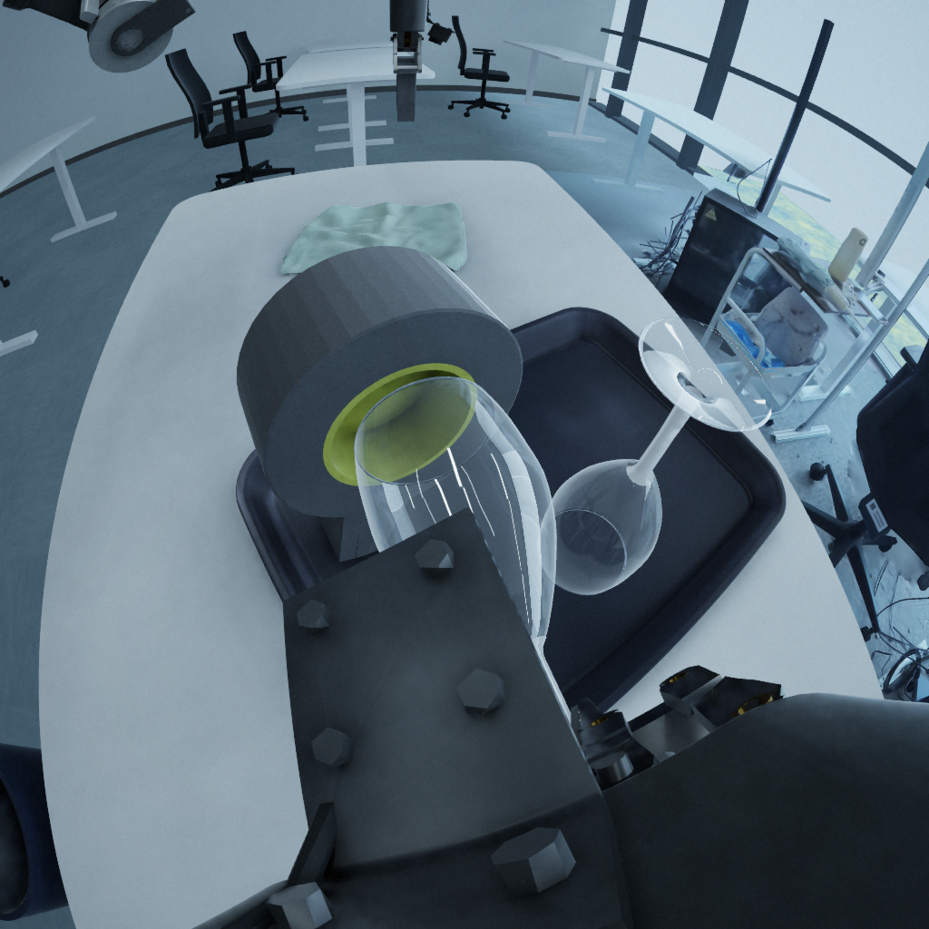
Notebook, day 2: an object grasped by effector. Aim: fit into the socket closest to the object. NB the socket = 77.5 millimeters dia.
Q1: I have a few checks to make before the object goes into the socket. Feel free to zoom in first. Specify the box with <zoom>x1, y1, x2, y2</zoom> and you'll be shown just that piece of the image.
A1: <zoom>230, 300, 520, 590</zoom>
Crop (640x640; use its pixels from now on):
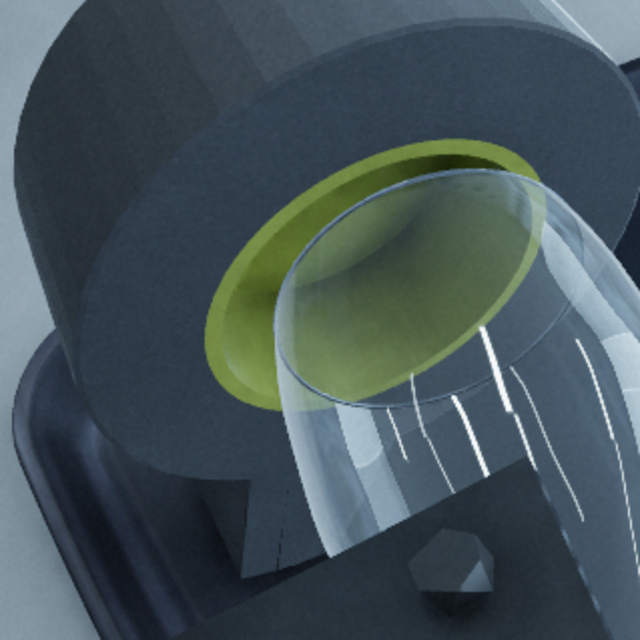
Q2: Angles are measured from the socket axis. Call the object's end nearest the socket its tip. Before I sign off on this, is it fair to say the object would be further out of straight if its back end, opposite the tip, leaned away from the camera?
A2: No
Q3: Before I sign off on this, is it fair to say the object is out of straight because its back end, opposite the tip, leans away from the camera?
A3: No
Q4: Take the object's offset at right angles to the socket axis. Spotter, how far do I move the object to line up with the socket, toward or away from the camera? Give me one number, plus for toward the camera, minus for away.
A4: -2 mm
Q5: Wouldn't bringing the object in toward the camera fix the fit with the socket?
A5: No
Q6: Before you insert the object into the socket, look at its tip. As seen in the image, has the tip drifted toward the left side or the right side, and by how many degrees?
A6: The right side, 6.9 degrees
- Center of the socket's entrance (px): (384, 288)
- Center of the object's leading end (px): (432, 298)
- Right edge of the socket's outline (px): (529, 197)
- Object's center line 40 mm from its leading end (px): (497, 440)
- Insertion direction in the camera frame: [-0.50, -0.74, 0.44]
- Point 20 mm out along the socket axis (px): (424, 354)
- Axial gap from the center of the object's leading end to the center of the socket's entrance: 10 mm
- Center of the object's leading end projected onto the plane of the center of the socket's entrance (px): (411, 264)
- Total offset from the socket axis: 8 mm
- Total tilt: 11.4°
